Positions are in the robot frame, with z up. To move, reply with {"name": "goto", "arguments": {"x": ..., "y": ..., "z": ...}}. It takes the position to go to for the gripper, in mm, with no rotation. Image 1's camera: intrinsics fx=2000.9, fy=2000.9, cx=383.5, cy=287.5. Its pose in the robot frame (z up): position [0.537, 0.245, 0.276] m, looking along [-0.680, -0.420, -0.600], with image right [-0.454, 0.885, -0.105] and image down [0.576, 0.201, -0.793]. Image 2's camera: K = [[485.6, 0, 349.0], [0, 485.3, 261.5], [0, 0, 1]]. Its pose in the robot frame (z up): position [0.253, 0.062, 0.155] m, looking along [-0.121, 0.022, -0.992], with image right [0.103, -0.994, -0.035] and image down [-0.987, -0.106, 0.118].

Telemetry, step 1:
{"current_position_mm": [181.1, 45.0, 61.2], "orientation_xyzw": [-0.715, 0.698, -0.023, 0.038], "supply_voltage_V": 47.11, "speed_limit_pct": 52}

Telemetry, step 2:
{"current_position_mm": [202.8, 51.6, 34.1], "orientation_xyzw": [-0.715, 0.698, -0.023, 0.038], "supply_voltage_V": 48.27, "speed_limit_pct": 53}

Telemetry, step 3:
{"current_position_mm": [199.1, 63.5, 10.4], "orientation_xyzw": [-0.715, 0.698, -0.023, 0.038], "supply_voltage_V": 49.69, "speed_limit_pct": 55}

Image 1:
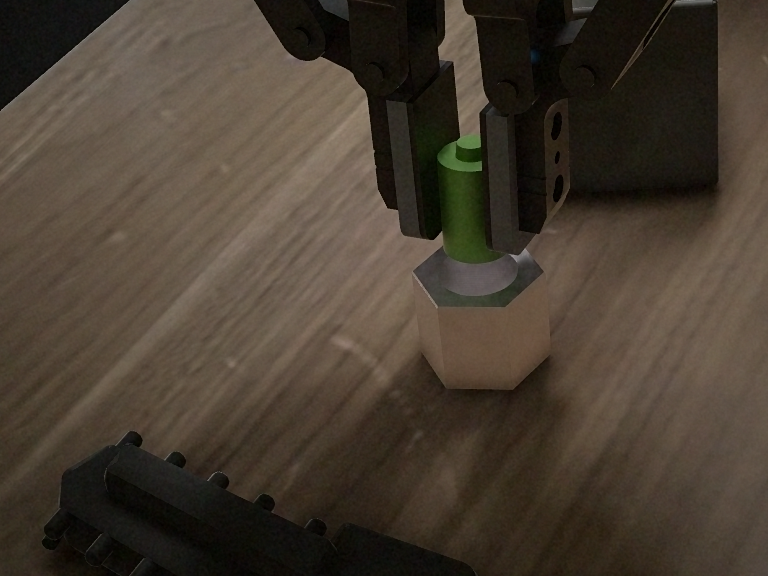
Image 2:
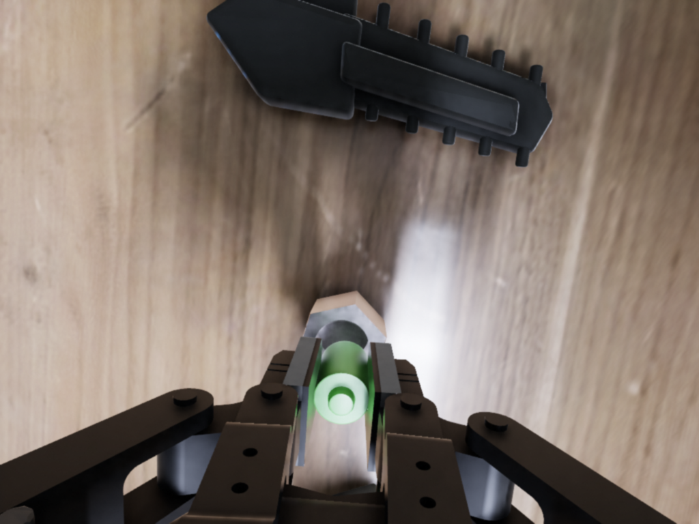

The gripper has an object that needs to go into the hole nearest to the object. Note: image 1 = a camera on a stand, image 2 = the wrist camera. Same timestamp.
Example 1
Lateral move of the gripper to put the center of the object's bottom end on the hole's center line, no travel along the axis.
{"name": "goto", "arguments": {"x": 203.3, "y": 65.3, "z": 10.4}}
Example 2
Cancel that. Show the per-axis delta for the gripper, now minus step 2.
[-3.7, 11.9, -23.7]
